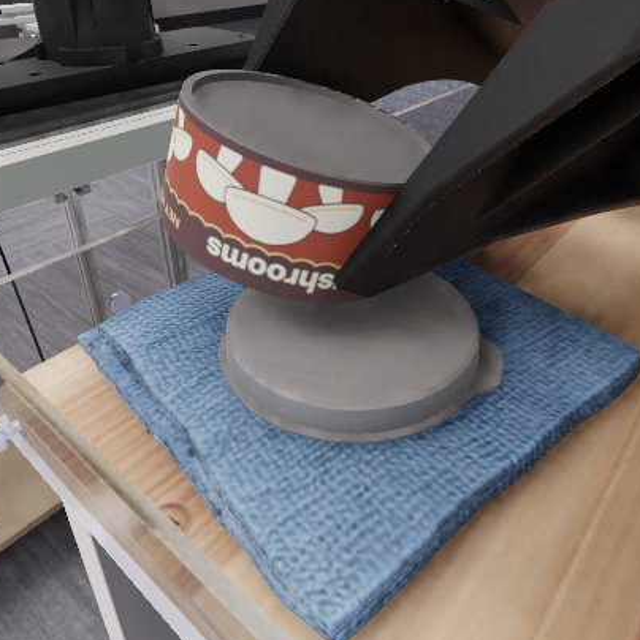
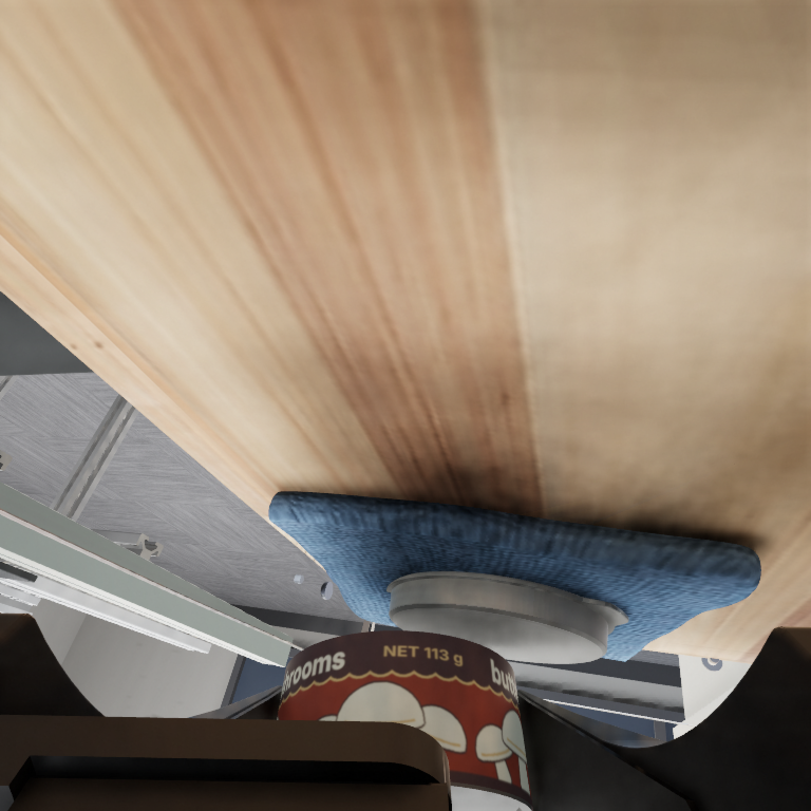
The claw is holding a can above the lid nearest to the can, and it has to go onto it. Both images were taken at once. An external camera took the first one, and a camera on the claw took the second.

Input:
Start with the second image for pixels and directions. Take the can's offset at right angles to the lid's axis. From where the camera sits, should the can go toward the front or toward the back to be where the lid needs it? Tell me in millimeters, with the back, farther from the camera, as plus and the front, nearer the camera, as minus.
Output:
-3 mm
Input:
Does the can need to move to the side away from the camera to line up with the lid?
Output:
No
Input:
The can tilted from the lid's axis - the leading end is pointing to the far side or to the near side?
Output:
Far side
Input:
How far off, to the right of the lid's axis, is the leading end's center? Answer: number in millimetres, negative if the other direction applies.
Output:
-25
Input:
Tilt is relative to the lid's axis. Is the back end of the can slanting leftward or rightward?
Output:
It slants rightward.
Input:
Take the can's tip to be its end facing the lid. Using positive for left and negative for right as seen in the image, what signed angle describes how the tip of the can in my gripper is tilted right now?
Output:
10°
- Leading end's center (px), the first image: (285, 225)
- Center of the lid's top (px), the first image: (351, 314)
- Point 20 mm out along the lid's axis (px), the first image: (353, 245)
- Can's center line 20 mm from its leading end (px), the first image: (306, 157)
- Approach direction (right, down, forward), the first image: [0.00, 0.88, 0.48]
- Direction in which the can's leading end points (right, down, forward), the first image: [-0.29, 0.84, 0.45]
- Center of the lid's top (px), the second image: (492, 638)
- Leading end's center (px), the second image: (399, 682)
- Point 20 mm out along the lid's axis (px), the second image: (486, 717)
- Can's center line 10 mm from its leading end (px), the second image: (399, 721)
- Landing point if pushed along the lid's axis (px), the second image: (409, 625)
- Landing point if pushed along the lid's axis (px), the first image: (288, 275)
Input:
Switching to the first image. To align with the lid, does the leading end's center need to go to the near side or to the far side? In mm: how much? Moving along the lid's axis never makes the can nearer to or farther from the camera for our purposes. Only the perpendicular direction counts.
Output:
19 mm to the near side
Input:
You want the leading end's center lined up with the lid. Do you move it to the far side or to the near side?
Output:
Near side
